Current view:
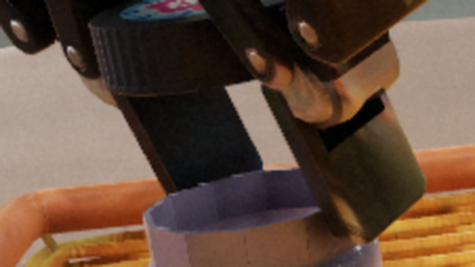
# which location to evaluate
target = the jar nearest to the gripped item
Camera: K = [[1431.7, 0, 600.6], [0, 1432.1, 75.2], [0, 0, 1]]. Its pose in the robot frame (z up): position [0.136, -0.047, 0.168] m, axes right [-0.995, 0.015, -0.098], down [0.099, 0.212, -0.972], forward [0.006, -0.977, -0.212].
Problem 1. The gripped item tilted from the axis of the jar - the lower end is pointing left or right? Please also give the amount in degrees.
Right, 3°

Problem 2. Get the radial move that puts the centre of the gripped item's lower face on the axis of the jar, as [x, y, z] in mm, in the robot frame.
[0.1, 0.6, 0.0]

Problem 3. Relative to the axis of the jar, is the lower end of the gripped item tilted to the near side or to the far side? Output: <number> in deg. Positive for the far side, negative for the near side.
1

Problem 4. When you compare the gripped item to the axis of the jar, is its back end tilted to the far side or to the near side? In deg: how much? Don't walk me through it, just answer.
Near side, 1°

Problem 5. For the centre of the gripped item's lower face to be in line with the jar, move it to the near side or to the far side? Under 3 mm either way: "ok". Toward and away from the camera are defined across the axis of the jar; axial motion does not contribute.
ok

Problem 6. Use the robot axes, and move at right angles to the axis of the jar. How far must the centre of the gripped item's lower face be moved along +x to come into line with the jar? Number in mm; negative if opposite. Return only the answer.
0.1
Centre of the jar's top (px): [254, 197]
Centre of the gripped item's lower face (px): [233, 59]
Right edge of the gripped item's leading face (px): [358, 34]
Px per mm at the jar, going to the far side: 1.3
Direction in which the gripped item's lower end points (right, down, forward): [0.15, 0.96, 0.24]
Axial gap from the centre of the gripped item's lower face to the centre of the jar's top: 29.6 mm
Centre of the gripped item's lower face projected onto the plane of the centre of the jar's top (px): [255, 196]
